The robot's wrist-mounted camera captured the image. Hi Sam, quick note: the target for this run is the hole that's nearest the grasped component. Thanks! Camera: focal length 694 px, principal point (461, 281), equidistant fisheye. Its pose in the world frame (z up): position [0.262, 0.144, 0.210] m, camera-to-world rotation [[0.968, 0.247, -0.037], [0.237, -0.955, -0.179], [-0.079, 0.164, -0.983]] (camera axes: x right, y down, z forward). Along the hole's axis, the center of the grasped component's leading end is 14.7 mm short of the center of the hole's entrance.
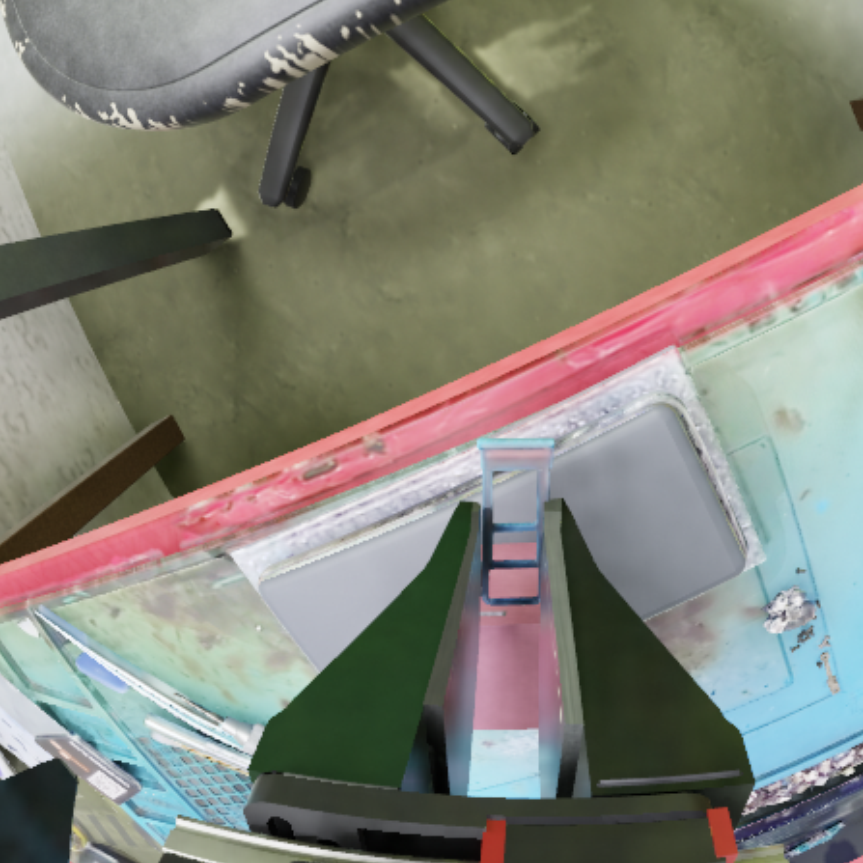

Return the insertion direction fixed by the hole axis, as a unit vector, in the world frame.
[0.31, -0.95, 0.00]

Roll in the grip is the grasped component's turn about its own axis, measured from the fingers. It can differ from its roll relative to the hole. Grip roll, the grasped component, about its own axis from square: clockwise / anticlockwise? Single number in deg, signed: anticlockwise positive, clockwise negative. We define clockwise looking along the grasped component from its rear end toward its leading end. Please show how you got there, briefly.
Across its leading end, its midline runs from (482, 604) to (542, 604)
Square in the fingers, that would run from (482, 603) to (542, 604)
So it's rolled about 2° anticlockwise
=> 2

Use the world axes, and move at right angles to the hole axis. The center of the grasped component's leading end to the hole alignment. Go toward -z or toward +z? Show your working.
Move to the right ≈ -9.9 mm, along [0.95, 0.31, -0.08]
Move further from the camera ≈ 17.2 mm, along [-0.08, -0.03, -1.00]
z: -9.9 × -0.08 + 17.2 × -1.0 = -16.4 mm
=> -z

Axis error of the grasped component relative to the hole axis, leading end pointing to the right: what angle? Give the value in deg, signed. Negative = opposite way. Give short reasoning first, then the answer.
Leading end at (512, 604)
30 mm back along its center line: (515, 490)
If it were straight, that would be at (506, 494)
The difference has a component of 9.3 px to the right
At about 4.59 px/mm, that's 9.3 / 4.59 = 2.0 mm
Its rear end leans asin(2.0 / 30) = 4° that way, so its leading end points to the left
=> -4

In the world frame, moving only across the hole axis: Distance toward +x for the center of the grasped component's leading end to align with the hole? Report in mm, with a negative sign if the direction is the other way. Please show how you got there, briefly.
Move to the right ≈ -9.9 mm, along [0.95, 0.31, -0.08]
Move further from the camera ≈ 17.2 mm, along [-0.08, -0.03, -1.00]
x: -9.9 × 0.95 + 17.2 × -0.08 = -10.8 mm
=> -10.8

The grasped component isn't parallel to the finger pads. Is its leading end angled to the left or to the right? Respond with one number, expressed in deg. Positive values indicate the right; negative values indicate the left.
0

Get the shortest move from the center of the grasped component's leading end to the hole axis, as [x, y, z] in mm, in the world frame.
[-10.8, -3.5, -16.3]

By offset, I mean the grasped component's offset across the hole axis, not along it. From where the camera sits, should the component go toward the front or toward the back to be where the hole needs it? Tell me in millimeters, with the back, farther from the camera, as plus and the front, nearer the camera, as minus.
+17.2 mm

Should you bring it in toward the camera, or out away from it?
Out away from it

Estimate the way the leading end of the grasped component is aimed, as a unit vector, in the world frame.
[0.25, -0.97, 0.05]
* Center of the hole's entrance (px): (473, 614)
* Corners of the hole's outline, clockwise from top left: (444, 611), (502, 611), (502, 615), (443, 616)
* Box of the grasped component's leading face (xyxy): [482, 603, 542, 605]
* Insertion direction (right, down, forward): [0.07, 0.98, 0.16]
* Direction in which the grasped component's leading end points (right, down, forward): [0.01, 0.99, 0.11]
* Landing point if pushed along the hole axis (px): (515, 651)
